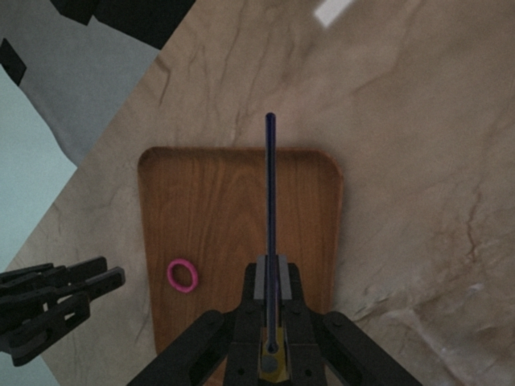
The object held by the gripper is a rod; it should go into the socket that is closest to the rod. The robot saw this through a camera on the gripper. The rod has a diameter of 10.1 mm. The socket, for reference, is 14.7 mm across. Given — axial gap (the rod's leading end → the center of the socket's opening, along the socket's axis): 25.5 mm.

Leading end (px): (272, 351)
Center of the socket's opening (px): (268, 363)
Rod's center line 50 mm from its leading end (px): (271, 288)
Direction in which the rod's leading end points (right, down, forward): [0.02, 0.98, 0.21]
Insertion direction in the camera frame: [-0.02, 0.98, 0.22]
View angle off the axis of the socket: 43 deg
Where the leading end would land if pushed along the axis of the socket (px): (271, 380)

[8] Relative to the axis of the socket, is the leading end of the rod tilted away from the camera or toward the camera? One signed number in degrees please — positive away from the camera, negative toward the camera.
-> 0

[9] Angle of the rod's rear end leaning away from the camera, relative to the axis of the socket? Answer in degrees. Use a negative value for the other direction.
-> 0

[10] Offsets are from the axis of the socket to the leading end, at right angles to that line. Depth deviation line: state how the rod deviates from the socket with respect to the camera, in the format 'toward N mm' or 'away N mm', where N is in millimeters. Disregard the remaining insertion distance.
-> toward 13.5 mm

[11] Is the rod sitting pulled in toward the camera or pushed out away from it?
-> Pulled in toward the camera, 13.5 mm.

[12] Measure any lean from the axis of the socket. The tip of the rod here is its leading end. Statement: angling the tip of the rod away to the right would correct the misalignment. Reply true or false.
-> false
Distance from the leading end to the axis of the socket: 13.8 mm
